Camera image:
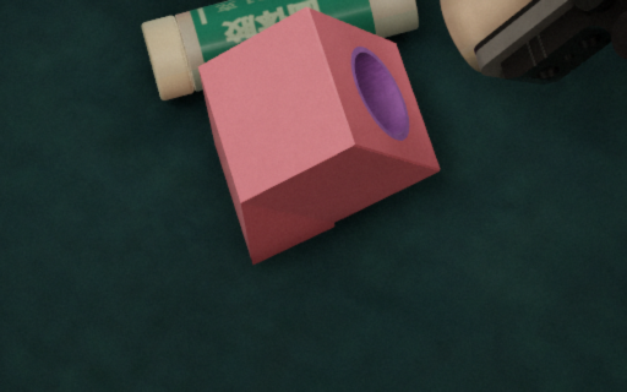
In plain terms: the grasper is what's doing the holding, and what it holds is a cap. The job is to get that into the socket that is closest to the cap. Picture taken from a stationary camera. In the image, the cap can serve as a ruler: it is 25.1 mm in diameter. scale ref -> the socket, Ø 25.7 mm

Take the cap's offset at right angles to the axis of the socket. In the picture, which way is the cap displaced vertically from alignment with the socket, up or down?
Up
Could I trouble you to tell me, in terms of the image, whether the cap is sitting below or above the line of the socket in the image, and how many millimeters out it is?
Above, 5 mm
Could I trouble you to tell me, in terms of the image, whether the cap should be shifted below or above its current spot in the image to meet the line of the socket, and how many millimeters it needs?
Below, 5 mm
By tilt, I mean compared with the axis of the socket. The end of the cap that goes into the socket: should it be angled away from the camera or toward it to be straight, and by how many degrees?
Away from the camera, 1.6°
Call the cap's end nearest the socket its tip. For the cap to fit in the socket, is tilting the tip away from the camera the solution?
Yes
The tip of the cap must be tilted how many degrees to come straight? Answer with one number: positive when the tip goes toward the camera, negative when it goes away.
-1.6°
